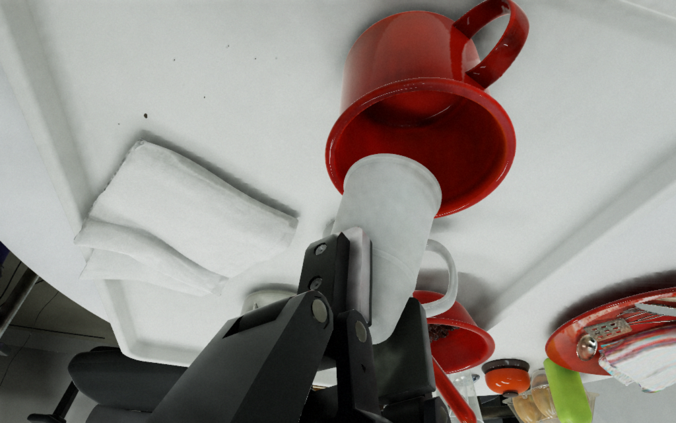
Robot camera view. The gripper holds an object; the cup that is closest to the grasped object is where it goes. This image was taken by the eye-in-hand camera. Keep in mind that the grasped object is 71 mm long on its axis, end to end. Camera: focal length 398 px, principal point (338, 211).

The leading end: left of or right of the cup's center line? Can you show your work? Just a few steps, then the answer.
Leading end at (391, 192), cup at (417, 164)
Gap along the axis ≈ 18.6 mm
Pushed straight in, it lands at (390, 164)
Its miss has a component of 26.3 px left
Scale that way ≈ 2.06 px/mm
Offset = 26.3 / 2.06 = 12.8 mm
=> Left
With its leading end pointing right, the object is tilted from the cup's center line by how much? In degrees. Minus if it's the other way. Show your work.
Leading end at (391, 192)
30 mm back along its center line: (377, 240)
If it were straight, that would be at (394, 244)
The difference has a component of 16.1 px left
At about 2.41 px/mm, that's 16.1 / 2.41 = 6.7 mm
Its back end leans asin(6.7 / 30) = 13° that way, so its leading end points right
=> +13
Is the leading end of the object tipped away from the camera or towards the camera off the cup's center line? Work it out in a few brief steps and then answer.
Leading end at (391, 192)
30 mm back along its center line: (377, 240)
If it were straight, that would be at (394, 244)
The difference has a component of 3.2 px towards the camera
At about 1.42 px/mm, that's 3.2 / 1.42 = 2.3 mm
Its back end leans asin(2.3 / 30) = 4° that way, so its leading end points away from the camera
=> Away
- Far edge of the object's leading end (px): (394, 225)
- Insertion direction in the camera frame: [0.06, -0.76, 0.64]
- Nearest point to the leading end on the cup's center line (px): (419, 192)
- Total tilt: 14°
